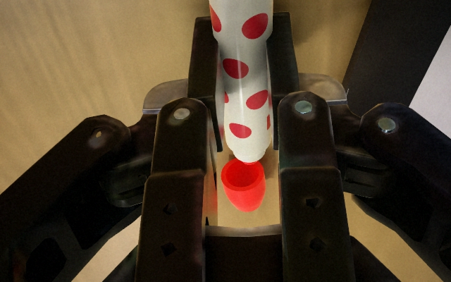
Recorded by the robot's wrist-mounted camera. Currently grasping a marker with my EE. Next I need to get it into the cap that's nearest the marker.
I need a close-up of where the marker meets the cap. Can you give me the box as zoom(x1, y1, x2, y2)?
zoom(160, 70, 320, 230)
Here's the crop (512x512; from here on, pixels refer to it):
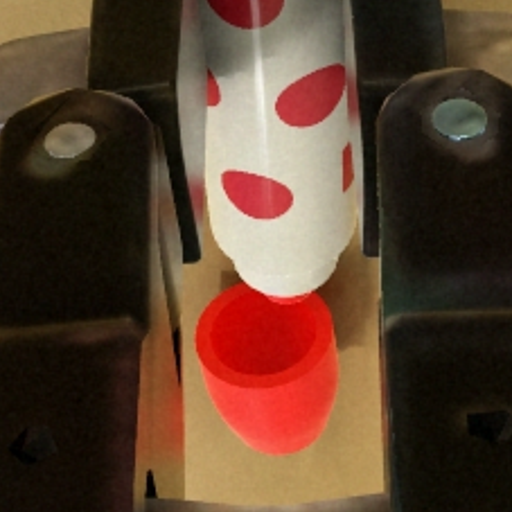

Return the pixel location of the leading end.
[287, 286]

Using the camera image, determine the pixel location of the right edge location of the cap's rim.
[316, 321]

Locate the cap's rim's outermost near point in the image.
[271, 374]

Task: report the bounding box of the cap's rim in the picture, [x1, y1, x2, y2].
[211, 290, 315, 375]

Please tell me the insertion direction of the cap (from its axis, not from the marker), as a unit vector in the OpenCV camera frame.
[0.15, 0.65, 0.74]

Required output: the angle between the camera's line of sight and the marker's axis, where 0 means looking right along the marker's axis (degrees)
32

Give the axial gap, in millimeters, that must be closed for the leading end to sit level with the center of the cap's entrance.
7 mm

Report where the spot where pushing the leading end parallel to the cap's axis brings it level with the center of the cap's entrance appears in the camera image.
[293, 319]

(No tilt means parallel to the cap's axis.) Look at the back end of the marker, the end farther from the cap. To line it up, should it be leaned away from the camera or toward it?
Away

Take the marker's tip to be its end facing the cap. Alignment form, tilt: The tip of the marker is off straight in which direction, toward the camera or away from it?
The tip is off straight by 7° away from the camera.

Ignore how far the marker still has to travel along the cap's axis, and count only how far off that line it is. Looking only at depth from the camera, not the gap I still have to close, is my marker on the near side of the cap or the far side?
It's on the far side.

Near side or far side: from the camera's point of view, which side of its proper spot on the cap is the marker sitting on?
Far side

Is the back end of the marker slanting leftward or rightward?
It slants rightward.
